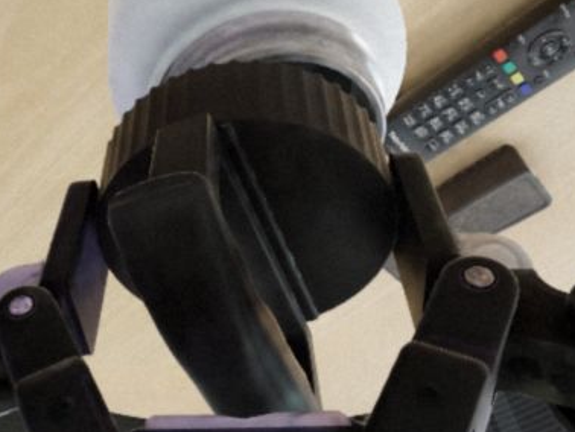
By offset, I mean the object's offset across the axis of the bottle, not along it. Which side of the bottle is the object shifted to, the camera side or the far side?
The camera side, 5 mm.

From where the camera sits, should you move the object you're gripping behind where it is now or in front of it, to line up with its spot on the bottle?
Behind

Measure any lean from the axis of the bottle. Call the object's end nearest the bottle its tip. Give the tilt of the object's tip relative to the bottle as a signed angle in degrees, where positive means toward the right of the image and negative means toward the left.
+6°

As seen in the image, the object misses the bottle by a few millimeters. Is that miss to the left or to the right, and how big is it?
To the left, 10 mm

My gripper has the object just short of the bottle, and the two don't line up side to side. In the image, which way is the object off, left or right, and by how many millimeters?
Left, 10 mm

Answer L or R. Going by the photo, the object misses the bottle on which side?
L
